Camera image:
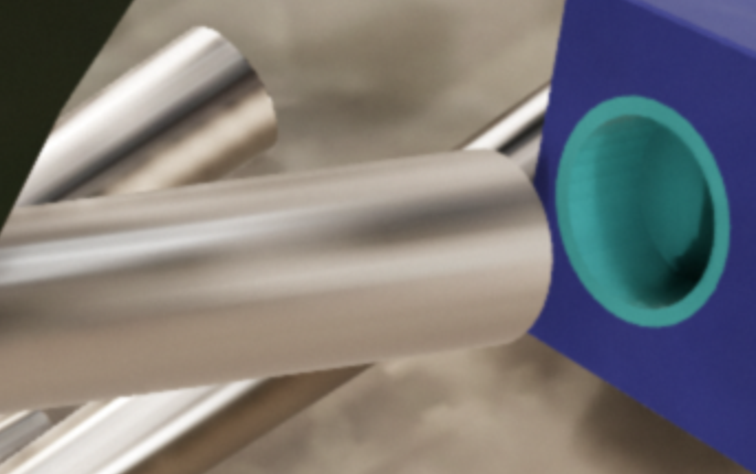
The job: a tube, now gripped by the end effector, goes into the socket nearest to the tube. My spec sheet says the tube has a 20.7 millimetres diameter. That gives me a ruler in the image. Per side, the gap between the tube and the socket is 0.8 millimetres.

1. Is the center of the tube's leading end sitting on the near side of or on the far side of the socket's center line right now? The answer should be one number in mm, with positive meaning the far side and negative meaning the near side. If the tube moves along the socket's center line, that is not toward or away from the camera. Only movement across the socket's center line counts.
0.5

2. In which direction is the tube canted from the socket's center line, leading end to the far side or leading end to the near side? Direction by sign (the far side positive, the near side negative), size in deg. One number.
-1.3

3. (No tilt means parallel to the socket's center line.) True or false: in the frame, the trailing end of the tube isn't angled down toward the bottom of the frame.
True
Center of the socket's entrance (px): [638, 213]
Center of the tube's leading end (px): [488, 247]
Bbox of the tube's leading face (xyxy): [426, 148, 554, 343]
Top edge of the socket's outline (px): [615, 117]
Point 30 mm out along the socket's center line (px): [447, 263]
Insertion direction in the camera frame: [0.70, -0.29, 0.65]
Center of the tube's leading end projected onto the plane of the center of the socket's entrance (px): [634, 209]
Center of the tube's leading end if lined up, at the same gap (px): [492, 252]
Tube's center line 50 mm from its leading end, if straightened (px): [76, 353]
